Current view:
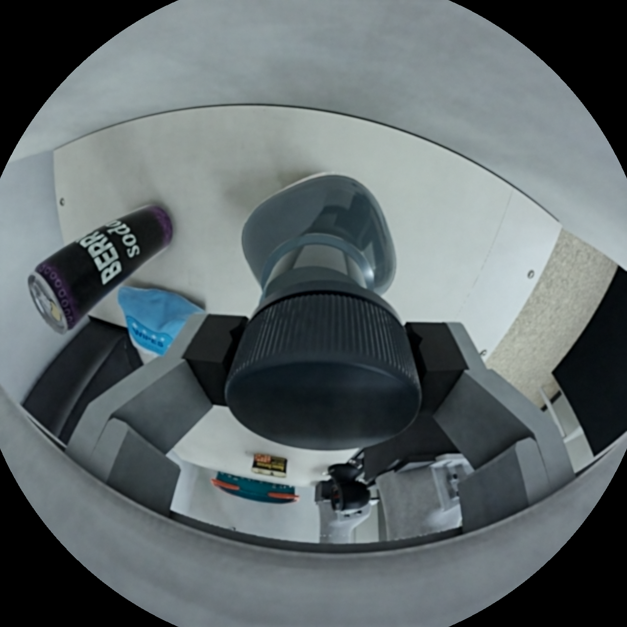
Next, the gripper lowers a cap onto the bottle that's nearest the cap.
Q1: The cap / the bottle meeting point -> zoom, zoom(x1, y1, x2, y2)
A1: zoom(210, 210, 490, 490)
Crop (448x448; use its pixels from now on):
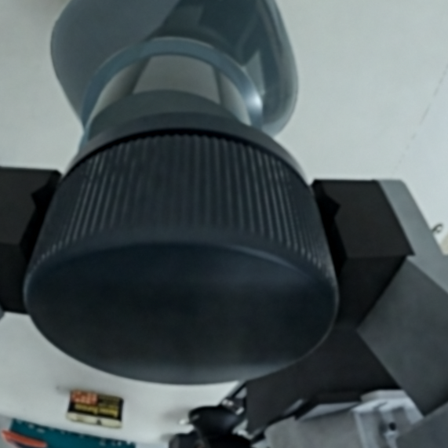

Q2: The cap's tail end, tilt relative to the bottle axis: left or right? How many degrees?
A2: 0°

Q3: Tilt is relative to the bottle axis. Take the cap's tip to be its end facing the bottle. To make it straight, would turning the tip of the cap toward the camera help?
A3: No

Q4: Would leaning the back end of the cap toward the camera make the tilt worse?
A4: No
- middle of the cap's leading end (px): (184, 225)
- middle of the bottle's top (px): (166, 174)
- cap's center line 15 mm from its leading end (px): (180, 312)
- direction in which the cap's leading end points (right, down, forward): [0.06, -0.62, 0.78]
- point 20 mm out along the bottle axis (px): (158, 263)
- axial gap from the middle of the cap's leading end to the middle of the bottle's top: 12 mm
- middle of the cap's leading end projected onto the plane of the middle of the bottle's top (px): (185, 175)
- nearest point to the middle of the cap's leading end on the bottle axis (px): (161, 224)
